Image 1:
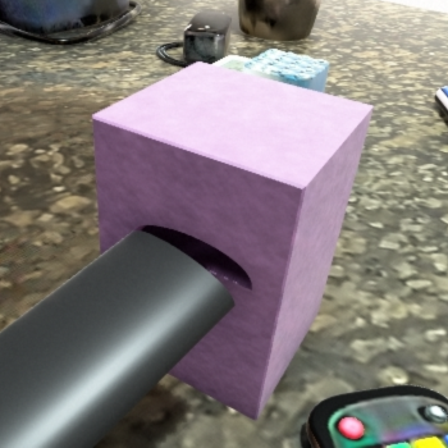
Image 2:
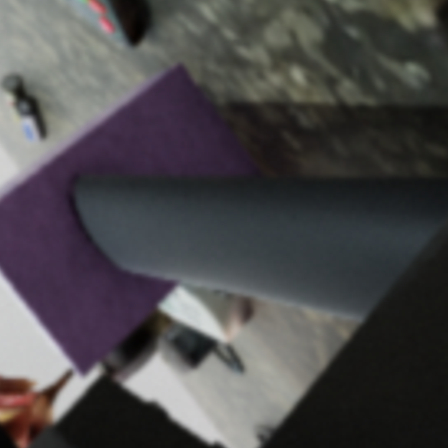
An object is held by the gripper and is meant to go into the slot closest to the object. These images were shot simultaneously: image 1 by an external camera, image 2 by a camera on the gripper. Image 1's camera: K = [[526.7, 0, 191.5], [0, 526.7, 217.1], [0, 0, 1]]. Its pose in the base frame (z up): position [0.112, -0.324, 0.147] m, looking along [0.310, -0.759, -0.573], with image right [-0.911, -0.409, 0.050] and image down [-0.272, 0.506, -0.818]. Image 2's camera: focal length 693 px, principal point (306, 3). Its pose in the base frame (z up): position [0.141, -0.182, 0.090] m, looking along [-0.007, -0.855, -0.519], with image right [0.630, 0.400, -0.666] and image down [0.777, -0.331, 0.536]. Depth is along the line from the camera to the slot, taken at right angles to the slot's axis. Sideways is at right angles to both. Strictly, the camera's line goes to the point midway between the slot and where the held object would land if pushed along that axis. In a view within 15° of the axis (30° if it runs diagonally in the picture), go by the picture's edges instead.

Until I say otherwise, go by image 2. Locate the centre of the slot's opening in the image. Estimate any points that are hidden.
(100, 229)

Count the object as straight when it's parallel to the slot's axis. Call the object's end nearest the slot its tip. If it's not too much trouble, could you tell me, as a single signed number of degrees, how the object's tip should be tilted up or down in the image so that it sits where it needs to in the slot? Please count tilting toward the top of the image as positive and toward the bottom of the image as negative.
-1.8°

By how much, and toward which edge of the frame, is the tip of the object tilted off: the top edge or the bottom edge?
1.8° toward the top edge

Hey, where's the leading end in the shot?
(103, 231)

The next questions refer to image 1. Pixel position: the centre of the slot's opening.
(189, 249)

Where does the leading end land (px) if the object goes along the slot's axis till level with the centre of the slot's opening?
(189, 247)

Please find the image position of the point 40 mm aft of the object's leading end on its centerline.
(58, 359)

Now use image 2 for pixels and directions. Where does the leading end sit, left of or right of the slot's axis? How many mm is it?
0 mm

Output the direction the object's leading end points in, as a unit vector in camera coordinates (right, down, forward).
[-0.68, 0.17, 0.72]

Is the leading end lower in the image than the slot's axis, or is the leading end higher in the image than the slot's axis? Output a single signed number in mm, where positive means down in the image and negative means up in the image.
0

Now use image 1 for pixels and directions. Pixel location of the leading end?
(178, 258)

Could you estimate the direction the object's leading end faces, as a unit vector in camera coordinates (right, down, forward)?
[0.67, -0.53, 0.52]

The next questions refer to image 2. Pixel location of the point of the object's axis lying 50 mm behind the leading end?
(189, 243)

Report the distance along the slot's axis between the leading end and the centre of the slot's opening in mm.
6 mm

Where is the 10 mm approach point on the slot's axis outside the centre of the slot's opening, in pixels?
(107, 230)

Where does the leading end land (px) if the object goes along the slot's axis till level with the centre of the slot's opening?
(99, 230)
